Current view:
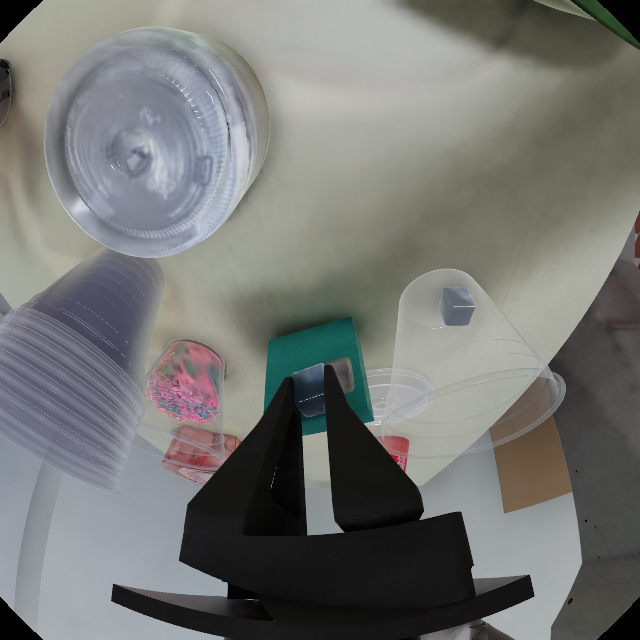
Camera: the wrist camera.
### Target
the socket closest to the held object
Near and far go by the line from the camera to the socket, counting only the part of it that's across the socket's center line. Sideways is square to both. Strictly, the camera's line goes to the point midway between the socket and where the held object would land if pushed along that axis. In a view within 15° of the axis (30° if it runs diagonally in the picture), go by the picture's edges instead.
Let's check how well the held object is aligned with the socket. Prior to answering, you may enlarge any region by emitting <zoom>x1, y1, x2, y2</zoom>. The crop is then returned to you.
<zoom>250, 340, 410, 500</zoom>
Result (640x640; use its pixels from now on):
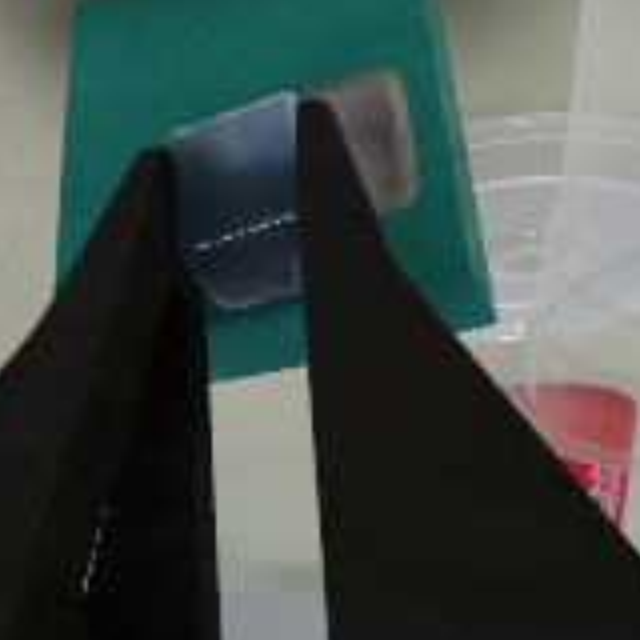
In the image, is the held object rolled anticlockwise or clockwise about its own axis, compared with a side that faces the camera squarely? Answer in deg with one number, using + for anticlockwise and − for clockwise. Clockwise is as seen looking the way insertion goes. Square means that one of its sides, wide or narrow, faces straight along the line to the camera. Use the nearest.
-22
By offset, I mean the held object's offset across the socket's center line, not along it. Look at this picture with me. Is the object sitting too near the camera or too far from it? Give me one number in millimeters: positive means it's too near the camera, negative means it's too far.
+17 mm
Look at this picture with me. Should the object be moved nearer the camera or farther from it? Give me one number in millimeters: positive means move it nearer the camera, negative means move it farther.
-17 mm
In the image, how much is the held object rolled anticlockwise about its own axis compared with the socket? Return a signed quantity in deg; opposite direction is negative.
7
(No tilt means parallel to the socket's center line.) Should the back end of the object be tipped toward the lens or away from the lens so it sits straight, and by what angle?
Away from the lens, 4°
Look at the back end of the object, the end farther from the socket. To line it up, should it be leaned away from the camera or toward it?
Away
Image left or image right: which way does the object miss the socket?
Image left
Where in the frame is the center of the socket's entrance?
[327, 150]
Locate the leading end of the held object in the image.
[284, 233]
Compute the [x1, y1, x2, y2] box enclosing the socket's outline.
[255, 75, 407, 228]
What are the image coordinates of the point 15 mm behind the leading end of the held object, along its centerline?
[243, 180]
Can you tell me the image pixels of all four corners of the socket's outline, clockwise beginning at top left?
[255, 111], [389, 75], [407, 194], [262, 228]
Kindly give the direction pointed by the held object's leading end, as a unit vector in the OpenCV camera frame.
[0.31, 0.62, 0.72]
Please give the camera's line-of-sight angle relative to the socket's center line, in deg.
36 degrees
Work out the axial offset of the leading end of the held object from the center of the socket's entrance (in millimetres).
14 mm
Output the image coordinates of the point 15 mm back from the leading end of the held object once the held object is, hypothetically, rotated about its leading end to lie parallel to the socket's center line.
[240, 175]
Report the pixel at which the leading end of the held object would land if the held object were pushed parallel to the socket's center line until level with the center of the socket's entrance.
[318, 278]
